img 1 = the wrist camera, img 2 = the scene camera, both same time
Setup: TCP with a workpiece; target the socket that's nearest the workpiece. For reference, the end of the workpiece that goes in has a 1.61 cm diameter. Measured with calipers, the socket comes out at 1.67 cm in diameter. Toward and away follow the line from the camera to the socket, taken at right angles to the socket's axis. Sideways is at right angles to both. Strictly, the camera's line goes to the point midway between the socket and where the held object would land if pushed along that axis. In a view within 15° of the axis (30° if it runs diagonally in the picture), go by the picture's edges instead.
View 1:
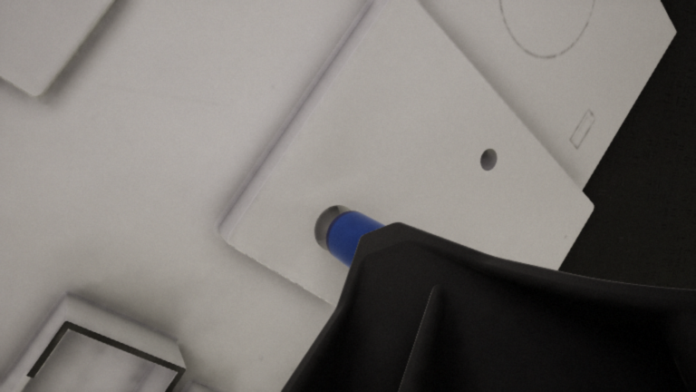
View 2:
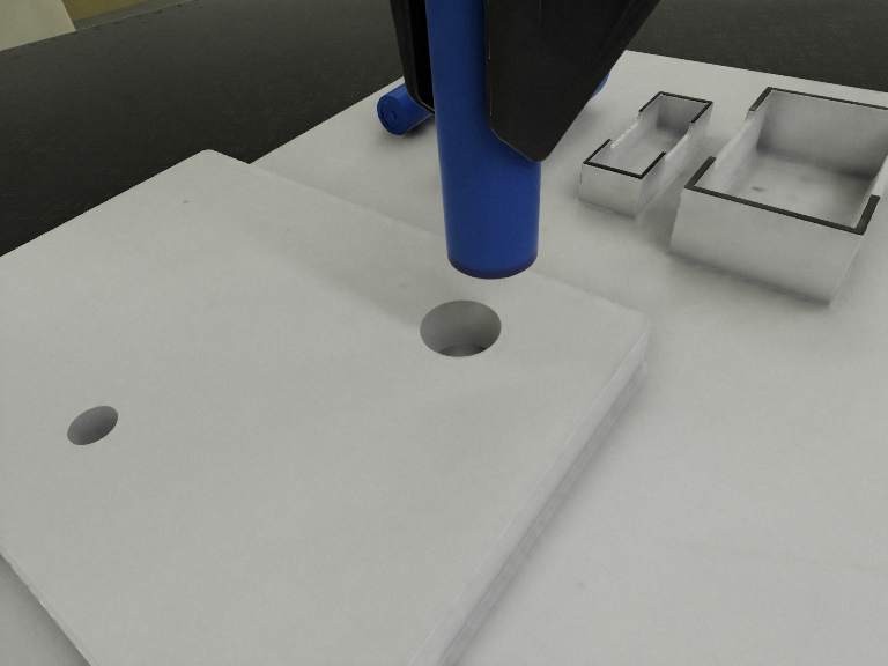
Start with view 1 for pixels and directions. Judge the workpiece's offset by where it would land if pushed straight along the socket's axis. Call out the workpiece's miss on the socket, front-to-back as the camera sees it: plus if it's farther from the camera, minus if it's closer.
-8.2 mm
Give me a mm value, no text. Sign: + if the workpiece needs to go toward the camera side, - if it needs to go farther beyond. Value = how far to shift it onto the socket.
-8.2
